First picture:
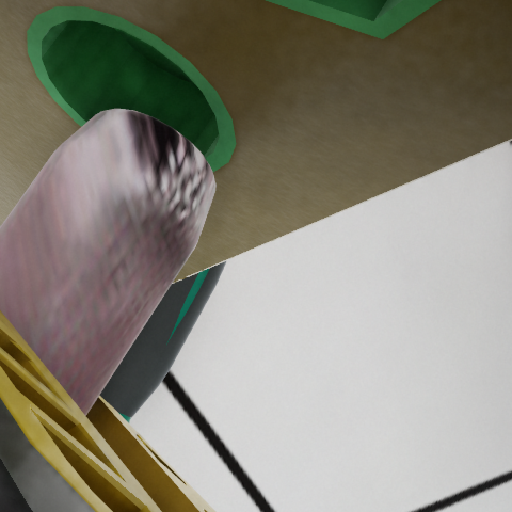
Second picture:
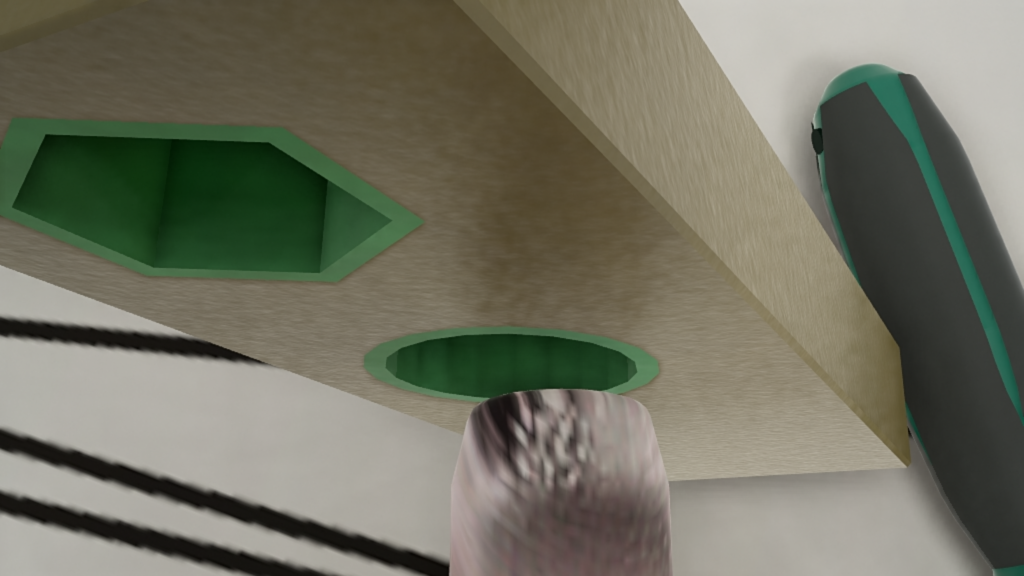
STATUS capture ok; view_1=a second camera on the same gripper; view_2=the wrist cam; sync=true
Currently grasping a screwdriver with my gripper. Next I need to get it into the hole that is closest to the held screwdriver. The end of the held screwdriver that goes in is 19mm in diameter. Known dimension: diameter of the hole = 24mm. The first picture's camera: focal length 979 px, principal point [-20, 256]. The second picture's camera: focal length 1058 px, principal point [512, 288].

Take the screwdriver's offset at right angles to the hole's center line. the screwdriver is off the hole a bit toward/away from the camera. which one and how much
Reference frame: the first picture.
toward, 1.8 mm
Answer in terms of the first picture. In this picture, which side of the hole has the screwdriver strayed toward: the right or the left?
It has strayed toward the right.
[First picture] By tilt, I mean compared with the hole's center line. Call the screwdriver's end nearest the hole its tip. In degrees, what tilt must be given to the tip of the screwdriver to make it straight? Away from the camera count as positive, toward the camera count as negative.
+2°
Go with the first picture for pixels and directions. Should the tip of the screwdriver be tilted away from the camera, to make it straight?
Yes
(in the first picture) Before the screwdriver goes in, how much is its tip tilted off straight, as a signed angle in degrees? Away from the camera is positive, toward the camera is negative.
-2°
